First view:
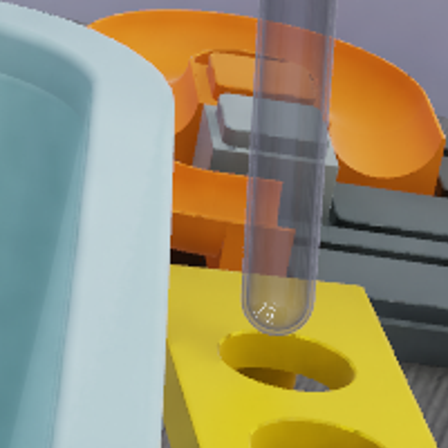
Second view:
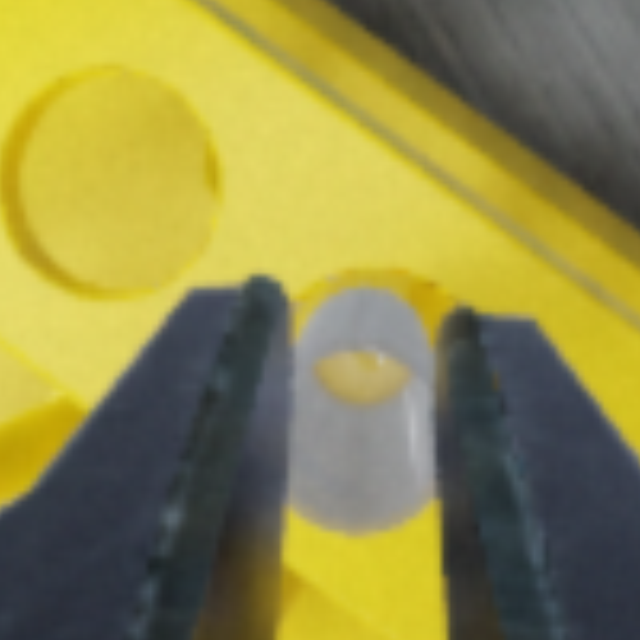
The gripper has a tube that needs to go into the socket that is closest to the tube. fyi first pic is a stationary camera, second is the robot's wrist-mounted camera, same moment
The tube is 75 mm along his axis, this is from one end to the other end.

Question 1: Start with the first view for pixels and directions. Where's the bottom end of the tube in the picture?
(275, 334)
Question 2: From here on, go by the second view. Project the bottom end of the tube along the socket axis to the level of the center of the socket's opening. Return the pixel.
(373, 340)
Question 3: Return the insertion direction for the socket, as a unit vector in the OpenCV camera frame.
[0.14, -0.04, 0.99]
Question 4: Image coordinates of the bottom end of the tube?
(364, 346)
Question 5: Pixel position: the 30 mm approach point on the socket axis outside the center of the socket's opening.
(320, 428)
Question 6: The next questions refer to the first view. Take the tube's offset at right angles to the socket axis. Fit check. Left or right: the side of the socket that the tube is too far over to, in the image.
Left
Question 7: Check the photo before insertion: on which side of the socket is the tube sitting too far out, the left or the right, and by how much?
The left, 2.6 mm
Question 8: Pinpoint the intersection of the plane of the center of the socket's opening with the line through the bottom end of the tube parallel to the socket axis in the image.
(268, 365)
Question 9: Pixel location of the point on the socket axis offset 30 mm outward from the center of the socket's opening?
(324, 184)
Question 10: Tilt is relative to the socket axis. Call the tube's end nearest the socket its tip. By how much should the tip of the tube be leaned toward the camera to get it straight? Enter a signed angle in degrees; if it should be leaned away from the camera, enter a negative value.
-4°
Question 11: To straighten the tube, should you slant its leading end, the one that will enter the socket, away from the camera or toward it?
away
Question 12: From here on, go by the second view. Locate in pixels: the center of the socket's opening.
(375, 385)
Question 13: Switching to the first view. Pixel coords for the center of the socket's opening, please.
(287, 360)
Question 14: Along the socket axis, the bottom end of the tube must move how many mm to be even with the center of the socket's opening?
5.4 mm
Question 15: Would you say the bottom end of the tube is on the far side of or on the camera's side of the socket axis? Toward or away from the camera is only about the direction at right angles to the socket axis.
camera's side
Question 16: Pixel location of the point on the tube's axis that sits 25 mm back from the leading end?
(285, 179)
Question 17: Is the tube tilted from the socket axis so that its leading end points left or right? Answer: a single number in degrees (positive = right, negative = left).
8
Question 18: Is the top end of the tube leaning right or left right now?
Left
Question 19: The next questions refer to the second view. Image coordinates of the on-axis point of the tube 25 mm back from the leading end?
(362, 369)
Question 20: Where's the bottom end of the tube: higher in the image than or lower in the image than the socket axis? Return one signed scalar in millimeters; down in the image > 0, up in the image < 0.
-4.3
